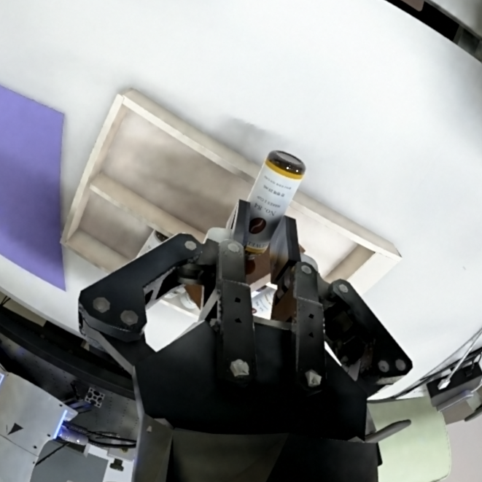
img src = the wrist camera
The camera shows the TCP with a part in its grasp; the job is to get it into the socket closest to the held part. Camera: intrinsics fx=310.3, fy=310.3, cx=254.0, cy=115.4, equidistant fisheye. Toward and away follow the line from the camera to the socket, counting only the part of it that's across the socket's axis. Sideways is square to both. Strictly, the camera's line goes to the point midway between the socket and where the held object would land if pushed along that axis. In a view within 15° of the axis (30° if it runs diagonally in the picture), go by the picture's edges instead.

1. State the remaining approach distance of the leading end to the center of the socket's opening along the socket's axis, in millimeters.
8.4 mm
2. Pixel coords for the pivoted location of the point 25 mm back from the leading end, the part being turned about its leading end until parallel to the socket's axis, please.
(266, 227)
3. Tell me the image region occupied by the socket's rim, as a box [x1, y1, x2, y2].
[223, 245, 255, 274]
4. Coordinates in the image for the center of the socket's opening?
(240, 259)
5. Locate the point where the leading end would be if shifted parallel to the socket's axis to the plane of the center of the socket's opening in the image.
(236, 259)
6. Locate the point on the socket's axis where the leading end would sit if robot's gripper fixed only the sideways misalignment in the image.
(247, 252)
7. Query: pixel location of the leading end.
(243, 251)
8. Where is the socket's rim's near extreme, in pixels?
(231, 268)
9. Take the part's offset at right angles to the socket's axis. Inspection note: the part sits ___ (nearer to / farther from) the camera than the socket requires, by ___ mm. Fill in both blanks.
Nearer to, 2.1 mm
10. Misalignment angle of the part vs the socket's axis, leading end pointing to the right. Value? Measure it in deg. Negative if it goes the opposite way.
14
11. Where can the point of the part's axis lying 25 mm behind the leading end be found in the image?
(258, 221)
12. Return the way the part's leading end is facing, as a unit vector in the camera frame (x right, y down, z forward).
[-0.38, 0.91, 0.17]
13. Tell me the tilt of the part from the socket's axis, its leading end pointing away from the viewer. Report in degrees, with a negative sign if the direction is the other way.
-1
